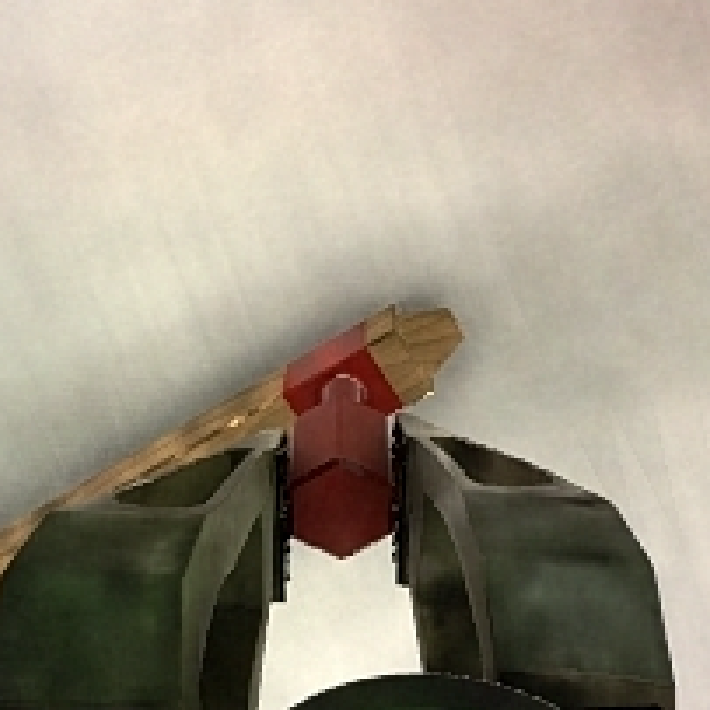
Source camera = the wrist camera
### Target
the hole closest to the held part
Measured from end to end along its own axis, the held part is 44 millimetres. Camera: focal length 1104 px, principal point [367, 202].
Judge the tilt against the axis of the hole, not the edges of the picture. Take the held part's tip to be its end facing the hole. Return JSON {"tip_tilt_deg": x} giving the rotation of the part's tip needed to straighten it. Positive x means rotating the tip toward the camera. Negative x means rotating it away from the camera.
{"tip_tilt_deg": -4}
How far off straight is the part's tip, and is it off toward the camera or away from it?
4°, toward the camera
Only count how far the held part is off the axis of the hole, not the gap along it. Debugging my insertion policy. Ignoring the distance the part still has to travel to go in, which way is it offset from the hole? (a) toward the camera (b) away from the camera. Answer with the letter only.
a
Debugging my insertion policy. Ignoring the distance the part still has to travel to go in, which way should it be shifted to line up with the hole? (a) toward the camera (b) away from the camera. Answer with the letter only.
b
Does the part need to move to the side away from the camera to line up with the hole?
Yes
